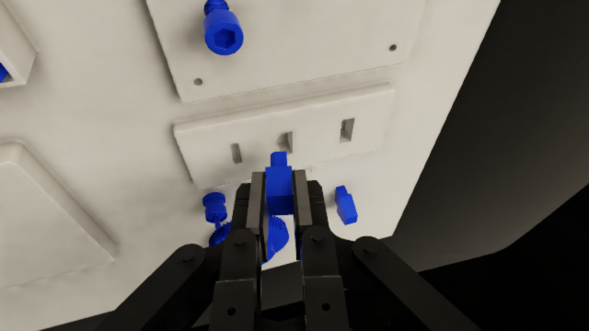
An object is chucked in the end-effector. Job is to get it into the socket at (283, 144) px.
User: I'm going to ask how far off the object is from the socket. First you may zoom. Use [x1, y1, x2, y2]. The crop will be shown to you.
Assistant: [230, 100, 360, 230]
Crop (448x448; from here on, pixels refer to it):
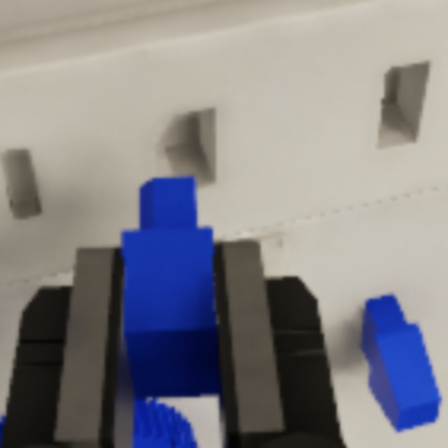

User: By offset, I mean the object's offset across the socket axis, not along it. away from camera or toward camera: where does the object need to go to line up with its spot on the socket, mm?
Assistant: away from camera, 9.2 mm
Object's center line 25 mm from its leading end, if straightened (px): (214, 347)
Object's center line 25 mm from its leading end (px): (173, 362)

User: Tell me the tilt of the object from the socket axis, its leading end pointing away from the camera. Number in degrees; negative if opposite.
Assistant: -4
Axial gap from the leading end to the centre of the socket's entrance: 17.0 mm
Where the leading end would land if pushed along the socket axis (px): (143, 128)
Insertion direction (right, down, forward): [-0.27, -0.75, 0.60]
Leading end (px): (169, 209)
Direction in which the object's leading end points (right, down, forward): [-0.04, -0.84, 0.54]
